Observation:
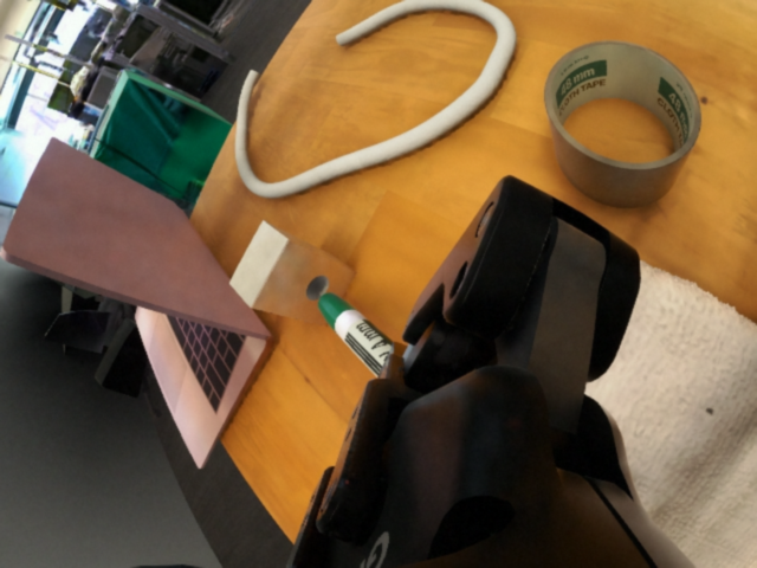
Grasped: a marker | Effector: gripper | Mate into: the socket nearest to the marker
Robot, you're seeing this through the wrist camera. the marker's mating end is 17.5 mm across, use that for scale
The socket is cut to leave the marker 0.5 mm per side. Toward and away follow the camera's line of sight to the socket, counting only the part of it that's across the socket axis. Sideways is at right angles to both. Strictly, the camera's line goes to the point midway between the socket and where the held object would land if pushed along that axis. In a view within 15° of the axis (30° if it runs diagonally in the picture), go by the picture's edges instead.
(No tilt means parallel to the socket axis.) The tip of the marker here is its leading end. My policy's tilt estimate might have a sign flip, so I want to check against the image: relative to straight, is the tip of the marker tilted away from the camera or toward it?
The tip is tilted away from the camera.

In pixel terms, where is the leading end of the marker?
(327, 301)

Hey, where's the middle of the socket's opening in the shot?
(317, 288)

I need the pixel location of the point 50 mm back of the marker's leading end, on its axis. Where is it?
(361, 337)

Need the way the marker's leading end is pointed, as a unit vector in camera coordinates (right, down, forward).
[-0.47, -0.33, 0.82]

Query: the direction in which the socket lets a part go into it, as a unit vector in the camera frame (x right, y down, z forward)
[-0.69, -0.47, 0.55]

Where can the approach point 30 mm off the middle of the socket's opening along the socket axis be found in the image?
(347, 311)

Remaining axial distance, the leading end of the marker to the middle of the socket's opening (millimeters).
12 mm

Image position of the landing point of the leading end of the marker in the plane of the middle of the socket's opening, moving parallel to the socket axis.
(316, 292)

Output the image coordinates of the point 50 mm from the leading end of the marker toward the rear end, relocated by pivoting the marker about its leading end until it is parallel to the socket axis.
(382, 346)
